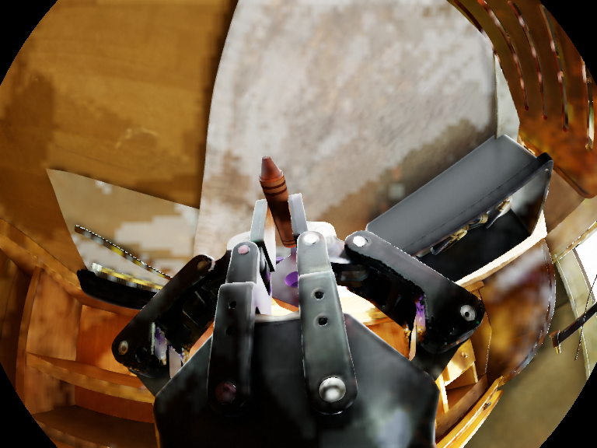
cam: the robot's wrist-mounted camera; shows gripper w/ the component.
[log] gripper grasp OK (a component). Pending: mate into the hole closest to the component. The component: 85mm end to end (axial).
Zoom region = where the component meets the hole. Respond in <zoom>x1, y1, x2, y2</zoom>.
<zoom>240, 180, 370, 310</zoom>
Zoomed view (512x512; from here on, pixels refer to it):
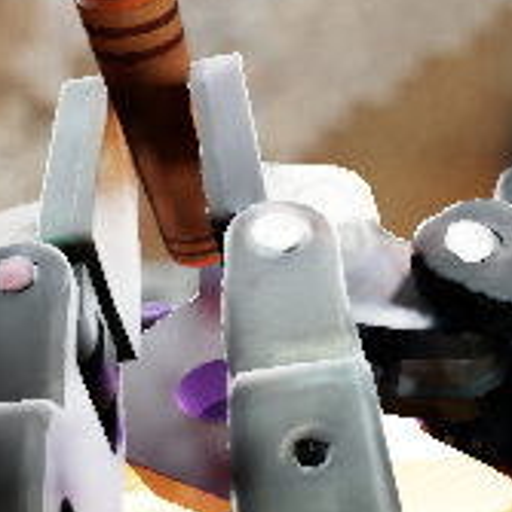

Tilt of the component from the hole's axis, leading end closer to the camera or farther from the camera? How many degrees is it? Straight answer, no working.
Farther, 4°

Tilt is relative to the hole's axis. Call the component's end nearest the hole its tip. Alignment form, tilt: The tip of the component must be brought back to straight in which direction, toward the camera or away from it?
The tip must be brought back 4° toward the camera.

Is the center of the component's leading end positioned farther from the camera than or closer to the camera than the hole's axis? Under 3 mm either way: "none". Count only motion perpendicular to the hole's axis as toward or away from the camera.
Farther

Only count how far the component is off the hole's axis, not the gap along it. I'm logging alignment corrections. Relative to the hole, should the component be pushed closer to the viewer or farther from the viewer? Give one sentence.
It should be pushed closer to the viewer.

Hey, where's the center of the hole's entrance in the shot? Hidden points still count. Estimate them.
(224, 388)

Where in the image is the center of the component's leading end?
(202, 251)

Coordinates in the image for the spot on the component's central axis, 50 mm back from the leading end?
(154, 94)

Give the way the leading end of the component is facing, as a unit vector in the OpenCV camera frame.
[0.11, 0.53, 0.84]

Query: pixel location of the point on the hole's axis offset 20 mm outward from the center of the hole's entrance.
(207, 343)

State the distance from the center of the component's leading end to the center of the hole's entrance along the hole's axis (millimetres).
5.3 mm

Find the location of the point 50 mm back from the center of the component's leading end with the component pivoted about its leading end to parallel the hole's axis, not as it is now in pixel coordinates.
(147, 78)

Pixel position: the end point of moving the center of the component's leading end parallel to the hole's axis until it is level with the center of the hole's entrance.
(206, 265)

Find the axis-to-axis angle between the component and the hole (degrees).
4°
